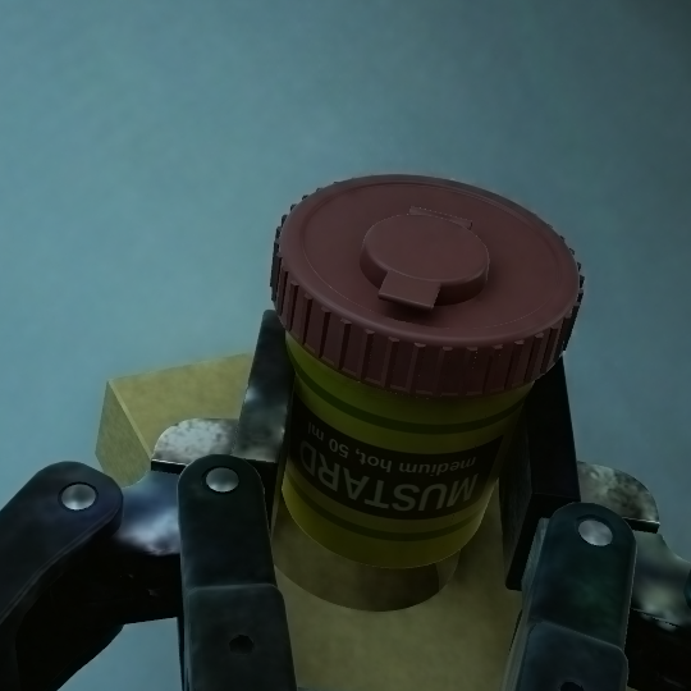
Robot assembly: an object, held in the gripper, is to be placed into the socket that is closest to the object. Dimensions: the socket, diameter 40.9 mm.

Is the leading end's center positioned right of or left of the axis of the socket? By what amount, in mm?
3 mm right

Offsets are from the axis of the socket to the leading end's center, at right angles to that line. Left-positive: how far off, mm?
-3 mm

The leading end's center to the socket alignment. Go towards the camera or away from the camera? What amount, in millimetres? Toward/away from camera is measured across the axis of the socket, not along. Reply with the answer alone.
2 mm towards

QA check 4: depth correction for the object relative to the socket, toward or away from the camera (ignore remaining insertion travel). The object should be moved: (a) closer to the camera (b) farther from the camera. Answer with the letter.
a

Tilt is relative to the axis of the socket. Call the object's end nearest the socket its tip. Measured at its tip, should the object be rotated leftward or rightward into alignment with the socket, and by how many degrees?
Leftward, 8°

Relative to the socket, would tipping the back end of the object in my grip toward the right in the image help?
Yes

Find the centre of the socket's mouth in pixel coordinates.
(355, 518)

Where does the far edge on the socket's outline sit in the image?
(384, 449)

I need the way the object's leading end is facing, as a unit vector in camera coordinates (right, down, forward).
[-0.10, 0.80, 0.59]

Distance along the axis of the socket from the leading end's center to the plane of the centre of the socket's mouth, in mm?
7 mm

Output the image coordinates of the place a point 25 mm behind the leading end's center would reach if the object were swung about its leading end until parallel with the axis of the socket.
(420, 396)
